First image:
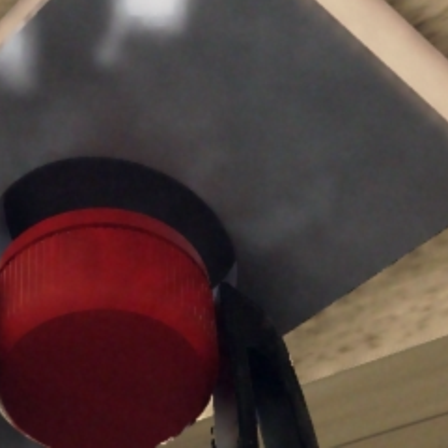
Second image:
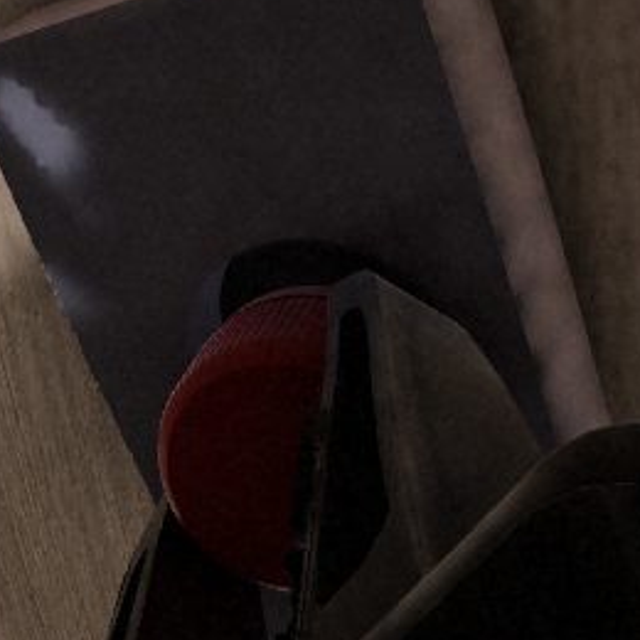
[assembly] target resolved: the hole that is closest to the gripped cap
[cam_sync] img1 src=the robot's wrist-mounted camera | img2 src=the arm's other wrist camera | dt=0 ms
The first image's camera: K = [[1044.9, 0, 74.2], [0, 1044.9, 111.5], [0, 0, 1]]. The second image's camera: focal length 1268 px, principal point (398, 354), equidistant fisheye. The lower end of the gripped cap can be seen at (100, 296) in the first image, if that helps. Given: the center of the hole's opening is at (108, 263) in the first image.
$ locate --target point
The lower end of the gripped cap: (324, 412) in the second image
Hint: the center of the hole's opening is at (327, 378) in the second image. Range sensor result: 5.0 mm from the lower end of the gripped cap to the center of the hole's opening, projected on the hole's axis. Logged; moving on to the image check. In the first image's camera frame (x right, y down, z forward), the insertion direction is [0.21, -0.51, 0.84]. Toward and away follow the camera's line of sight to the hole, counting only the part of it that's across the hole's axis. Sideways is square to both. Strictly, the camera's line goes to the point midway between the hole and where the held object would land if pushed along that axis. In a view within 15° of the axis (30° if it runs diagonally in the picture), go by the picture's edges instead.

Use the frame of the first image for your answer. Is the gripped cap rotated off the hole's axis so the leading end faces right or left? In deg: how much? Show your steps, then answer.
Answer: Leading end at (100, 296)
10 mm back along its center line: (101, 347)
If it were straight, that would be at (86, 345)
The difference has a component of 15.1 px right
At about 7.62 px/mm, that's 15.1 / 7.62 = 2.0 mm
Its back end leans asin(2.0 / 10) = 12° that way, so its leading end points left
Answer: left, 12°
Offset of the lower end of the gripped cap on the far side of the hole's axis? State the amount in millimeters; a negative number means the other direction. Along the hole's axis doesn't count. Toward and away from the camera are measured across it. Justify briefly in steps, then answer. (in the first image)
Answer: The first image: leading end at (100, 296), hole at (108, 263)
The second image: leading end at (324, 412), hole at (327, 378)
Let g be the gap along the axis, d the offset away from the first image's camera, and s the offset to the right in the first image
s ≈ 0.1 mm
In the first image it looks 4.6 mm out along the axis: 0.65 g + 0.76 d = 4.6
In the second image it looks 1.8 mm across the axis (right is positive): 0.97 d + 0.26 s = 1.8
Solving: g = 4.9 mm, d = 1.8 mm
Answer: +1.8
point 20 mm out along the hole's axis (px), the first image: (80, 363)
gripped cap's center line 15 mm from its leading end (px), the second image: (291, 472)
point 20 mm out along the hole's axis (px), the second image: (263, 479)
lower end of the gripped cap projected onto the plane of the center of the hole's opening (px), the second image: (338, 388)
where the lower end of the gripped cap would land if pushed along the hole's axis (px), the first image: (106, 273)
